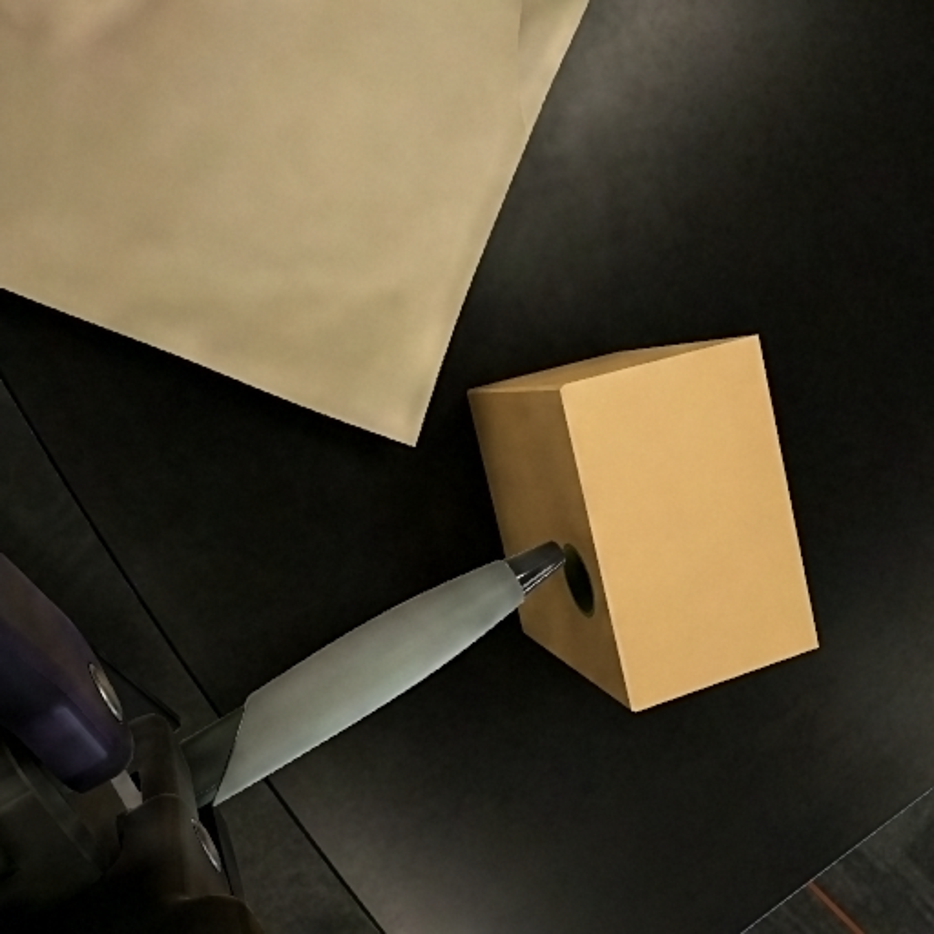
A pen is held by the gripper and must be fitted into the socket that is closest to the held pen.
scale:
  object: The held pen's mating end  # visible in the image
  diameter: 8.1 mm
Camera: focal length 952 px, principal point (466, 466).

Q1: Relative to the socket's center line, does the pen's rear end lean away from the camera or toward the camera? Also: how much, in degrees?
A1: 1 degree toward
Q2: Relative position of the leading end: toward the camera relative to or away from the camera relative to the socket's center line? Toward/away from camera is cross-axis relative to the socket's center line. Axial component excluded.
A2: Toward
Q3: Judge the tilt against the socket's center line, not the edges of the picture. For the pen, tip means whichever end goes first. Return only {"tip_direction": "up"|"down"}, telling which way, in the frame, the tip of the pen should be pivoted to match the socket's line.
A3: {"tip_direction": "down"}
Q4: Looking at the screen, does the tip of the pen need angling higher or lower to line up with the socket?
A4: Lower
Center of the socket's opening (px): (577, 580)
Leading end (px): (558, 551)
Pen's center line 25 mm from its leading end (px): (411, 640)
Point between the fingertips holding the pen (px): (113, 810)
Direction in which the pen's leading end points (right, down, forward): [0.84, -0.47, 0.27]
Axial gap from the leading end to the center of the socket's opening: 3 mm
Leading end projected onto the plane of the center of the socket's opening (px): (576, 546)
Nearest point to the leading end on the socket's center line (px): (561, 585)
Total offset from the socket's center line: 6 mm
